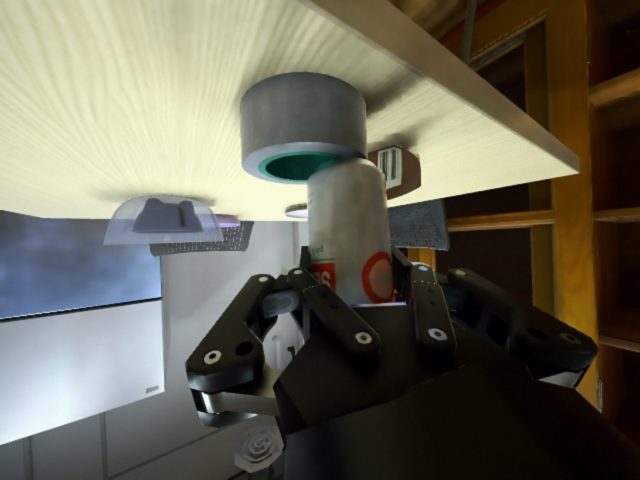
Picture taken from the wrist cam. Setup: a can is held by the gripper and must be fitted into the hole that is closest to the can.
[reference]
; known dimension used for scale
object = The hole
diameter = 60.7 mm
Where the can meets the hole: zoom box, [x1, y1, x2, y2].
[240, 110, 500, 370]
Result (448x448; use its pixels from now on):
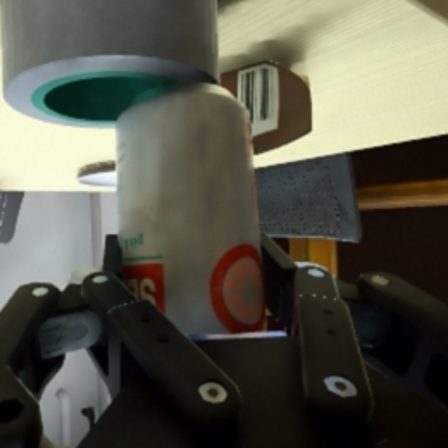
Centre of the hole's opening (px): [113, 102]
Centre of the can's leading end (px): [180, 107]
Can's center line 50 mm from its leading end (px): [186, 220]
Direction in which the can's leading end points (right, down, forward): [-0.03, -0.99, 0.13]
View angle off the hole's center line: 72 degrees
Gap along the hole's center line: 4 mm
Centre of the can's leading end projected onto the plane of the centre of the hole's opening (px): [180, 97]
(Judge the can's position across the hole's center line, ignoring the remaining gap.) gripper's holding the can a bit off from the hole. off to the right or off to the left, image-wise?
to the right
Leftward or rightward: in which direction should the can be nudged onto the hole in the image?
Leftward
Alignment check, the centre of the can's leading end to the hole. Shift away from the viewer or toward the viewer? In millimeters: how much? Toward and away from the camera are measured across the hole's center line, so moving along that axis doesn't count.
Unclear from this view: probably between 4 mm toward and 6 mm away. I'd look again from closer, or from another side.
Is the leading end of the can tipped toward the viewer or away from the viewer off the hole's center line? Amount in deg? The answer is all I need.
Away, 8 degrees
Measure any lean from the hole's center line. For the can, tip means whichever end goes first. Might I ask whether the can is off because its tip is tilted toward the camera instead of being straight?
No
